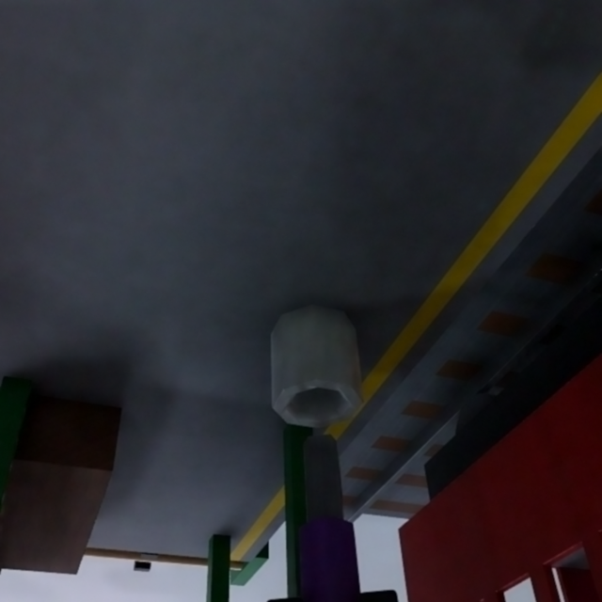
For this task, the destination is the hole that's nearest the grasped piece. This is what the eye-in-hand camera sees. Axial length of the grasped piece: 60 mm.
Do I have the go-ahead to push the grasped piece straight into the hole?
Not yet. Tilt the grasped piece's tail end 7.1 degrees away from the viewer, pivoting on its leading end. Then slide it straight in.
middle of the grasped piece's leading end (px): (320, 441)
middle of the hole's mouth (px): (318, 405)
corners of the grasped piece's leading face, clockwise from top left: (305, 434), (333, 431), (335, 447), (308, 450)
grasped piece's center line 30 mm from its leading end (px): (328, 556)
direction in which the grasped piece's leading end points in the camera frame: [-0.04, -0.68, 0.73]
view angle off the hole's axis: 58.5 degrees
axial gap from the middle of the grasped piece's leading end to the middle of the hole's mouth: 10.7 mm
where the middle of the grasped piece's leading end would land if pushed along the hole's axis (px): (318, 404)
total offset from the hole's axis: 0.7 mm
